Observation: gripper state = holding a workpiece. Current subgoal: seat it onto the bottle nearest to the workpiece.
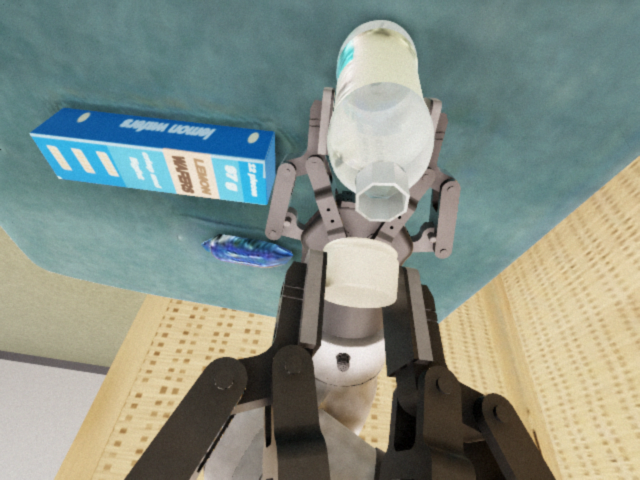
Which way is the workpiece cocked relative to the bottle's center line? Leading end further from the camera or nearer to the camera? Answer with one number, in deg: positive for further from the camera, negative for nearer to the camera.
-15.2
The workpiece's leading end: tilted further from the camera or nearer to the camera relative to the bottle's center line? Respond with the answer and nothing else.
nearer
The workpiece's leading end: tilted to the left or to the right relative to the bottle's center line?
right
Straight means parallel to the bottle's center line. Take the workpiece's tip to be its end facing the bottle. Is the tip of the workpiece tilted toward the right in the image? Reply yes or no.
yes
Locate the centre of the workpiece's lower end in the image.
[359, 253]
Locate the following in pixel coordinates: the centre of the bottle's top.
[381, 203]
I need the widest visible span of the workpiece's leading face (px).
74 px
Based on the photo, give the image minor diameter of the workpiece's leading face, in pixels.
29 px
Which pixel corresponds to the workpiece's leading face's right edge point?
[397, 255]
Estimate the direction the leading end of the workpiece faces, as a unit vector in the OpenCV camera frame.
[0.12, -0.90, 0.42]
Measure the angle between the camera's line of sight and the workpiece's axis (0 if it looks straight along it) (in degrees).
66.7 deg
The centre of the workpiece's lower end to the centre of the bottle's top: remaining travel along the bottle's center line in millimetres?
29.2 mm
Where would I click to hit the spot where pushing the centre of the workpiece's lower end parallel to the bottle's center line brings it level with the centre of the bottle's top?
[360, 204]
